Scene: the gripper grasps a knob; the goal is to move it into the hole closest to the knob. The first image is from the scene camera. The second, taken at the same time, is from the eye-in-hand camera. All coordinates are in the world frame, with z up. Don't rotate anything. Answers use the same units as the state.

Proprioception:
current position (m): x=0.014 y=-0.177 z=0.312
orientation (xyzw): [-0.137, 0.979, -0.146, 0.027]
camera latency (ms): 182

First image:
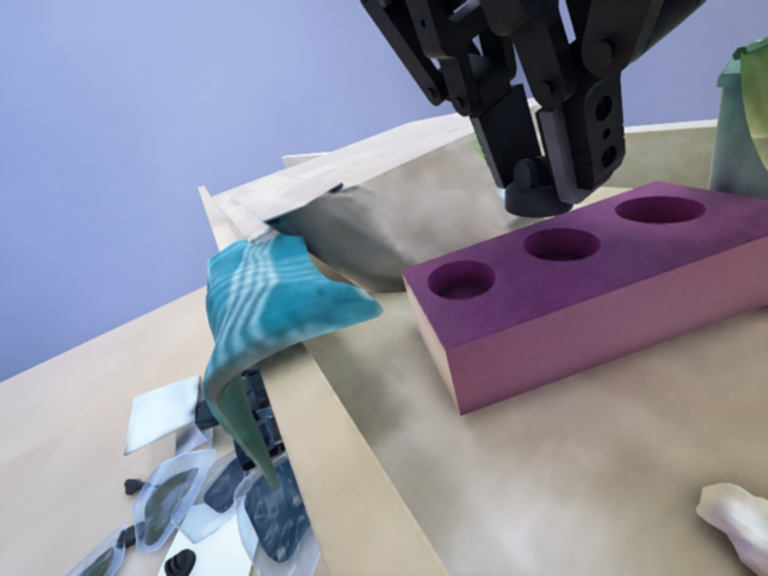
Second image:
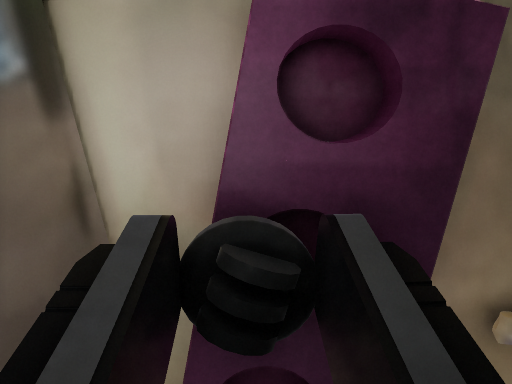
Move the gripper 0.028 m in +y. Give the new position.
x=0.014 y=-0.149 z=0.312
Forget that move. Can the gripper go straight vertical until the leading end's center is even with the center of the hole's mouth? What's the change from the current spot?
x=0.000 y=0.000 z=-0.013
